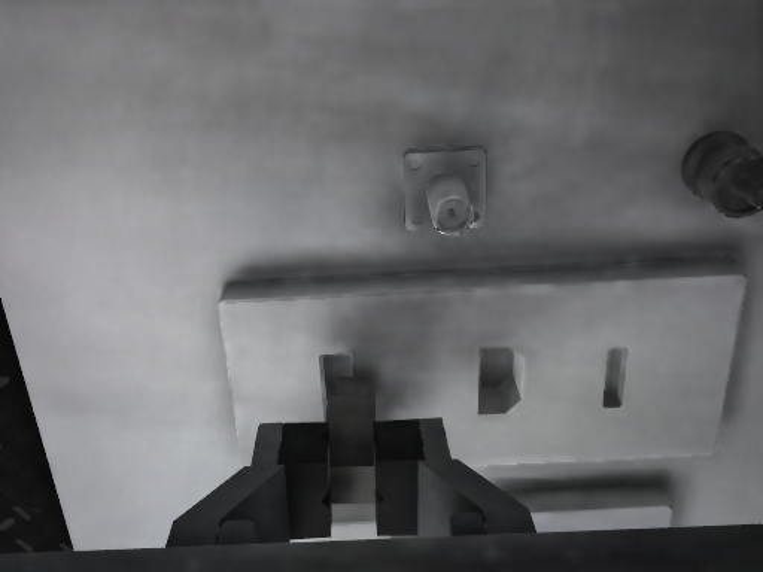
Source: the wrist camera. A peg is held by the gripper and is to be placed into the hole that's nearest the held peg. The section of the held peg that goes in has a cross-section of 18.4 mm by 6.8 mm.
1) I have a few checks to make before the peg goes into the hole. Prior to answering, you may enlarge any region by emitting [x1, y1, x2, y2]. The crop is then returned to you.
[250, 320, 450, 520]
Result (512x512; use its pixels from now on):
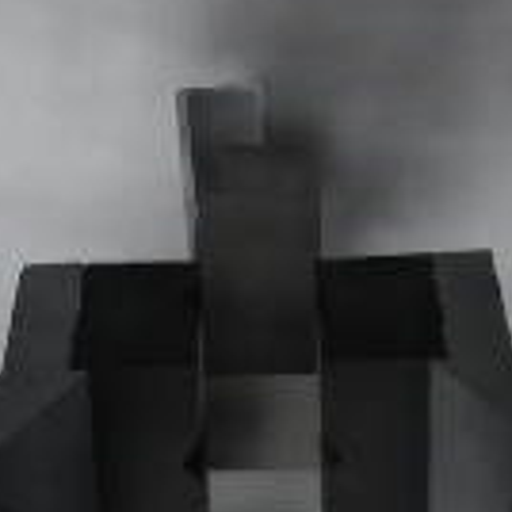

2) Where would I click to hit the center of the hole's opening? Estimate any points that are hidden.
x=225, y=179

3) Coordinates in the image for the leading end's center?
x=263, y=229

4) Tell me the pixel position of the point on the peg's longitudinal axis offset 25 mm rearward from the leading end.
x=261, y=418

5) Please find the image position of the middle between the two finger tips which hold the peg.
x=260, y=319

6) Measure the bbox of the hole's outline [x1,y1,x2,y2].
[175, 84, 272, 269]

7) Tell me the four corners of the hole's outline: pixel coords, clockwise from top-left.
x=175, y=88, x=261, y=84, x=272, y=265, x=190, y=269

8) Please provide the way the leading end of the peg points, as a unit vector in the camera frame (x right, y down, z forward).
[-0.03, -0.46, 0.89]

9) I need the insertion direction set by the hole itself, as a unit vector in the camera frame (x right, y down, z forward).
[-0.03, -0.44, 0.90]

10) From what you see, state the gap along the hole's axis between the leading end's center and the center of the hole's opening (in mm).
2.8 mm

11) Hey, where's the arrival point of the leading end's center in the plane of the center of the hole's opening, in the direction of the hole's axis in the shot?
x=264, y=211

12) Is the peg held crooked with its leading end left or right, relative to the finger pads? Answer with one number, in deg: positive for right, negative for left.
1

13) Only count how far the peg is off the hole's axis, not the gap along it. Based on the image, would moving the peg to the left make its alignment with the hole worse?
No

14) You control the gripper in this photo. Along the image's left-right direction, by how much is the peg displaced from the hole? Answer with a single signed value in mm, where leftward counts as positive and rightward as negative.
-3.6 mm

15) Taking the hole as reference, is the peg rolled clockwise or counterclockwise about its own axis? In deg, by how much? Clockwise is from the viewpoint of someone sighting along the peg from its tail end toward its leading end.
clockwise, 2 degrees

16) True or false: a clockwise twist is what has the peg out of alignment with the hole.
True

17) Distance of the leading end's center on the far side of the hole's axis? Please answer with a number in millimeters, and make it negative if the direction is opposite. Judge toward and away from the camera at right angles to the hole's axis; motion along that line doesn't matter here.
3.4

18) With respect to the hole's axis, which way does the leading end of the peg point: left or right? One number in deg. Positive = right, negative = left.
0

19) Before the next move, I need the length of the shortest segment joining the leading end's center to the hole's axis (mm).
4.9 mm

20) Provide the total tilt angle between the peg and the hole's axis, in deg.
1 degree
